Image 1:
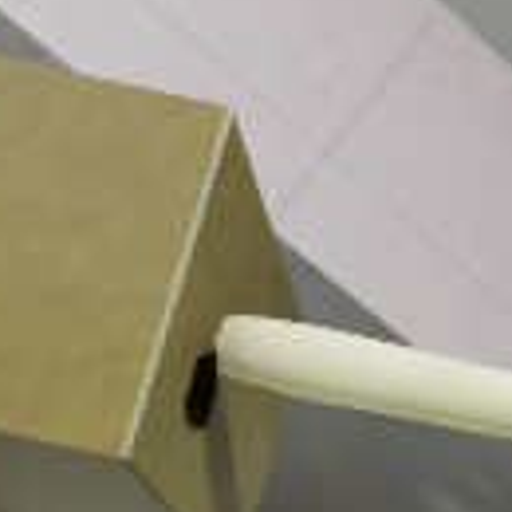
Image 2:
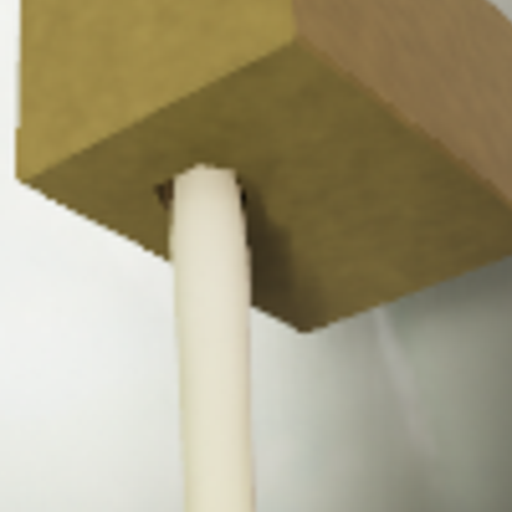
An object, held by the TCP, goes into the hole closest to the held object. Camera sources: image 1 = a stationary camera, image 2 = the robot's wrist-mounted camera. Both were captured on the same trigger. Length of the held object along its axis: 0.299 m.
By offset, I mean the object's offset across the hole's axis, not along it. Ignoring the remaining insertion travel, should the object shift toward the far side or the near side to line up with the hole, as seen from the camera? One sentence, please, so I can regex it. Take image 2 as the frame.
It should shift toward the far side.
